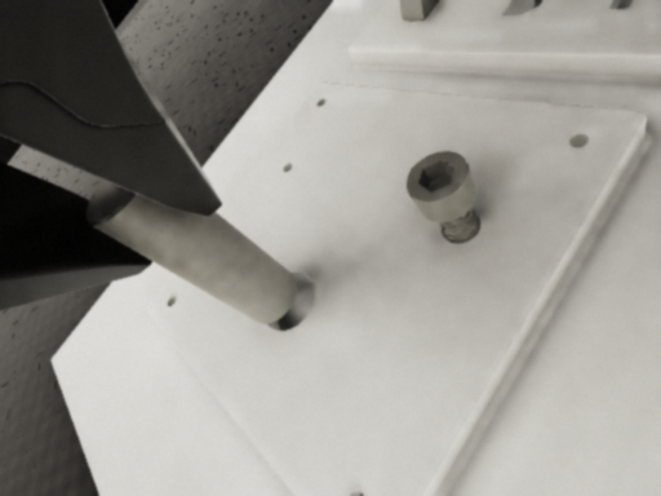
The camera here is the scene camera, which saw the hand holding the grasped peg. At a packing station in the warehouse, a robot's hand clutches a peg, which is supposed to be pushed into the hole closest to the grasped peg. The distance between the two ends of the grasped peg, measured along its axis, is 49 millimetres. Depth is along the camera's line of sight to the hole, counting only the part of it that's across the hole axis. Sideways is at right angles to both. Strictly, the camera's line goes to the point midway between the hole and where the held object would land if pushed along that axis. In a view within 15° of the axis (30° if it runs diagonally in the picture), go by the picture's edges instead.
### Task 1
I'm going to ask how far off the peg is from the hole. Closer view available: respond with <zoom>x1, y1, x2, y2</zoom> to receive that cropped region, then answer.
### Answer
<zoom>90, 80, 400, 390</zoom>
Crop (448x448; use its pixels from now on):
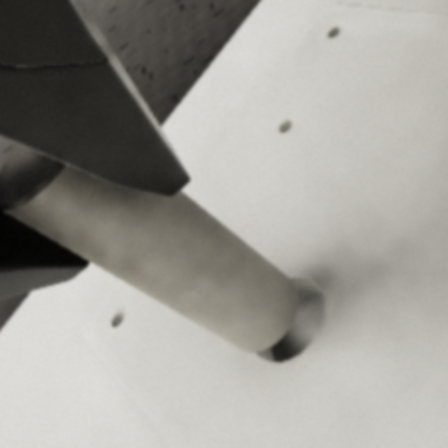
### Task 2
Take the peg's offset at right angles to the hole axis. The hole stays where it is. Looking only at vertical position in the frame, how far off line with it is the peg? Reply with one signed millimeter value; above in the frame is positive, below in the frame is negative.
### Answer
-1 mm
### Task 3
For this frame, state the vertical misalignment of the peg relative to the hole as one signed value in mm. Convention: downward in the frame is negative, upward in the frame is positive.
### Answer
-1 mm
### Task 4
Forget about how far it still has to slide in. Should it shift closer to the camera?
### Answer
Yes
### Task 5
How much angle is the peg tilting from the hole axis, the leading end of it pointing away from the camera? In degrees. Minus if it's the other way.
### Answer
-1
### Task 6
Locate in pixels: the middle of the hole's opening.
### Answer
(286, 317)
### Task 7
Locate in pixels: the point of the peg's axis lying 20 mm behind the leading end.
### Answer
(192, 262)
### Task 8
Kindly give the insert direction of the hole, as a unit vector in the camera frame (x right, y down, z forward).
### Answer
[0.49, 0.48, 0.73]
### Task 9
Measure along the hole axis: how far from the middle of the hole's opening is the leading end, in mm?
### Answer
4 mm
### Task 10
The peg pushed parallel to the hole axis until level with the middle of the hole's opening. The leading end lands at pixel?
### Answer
(276, 320)
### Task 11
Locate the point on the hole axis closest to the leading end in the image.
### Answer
(274, 309)
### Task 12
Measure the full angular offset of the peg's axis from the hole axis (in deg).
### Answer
1
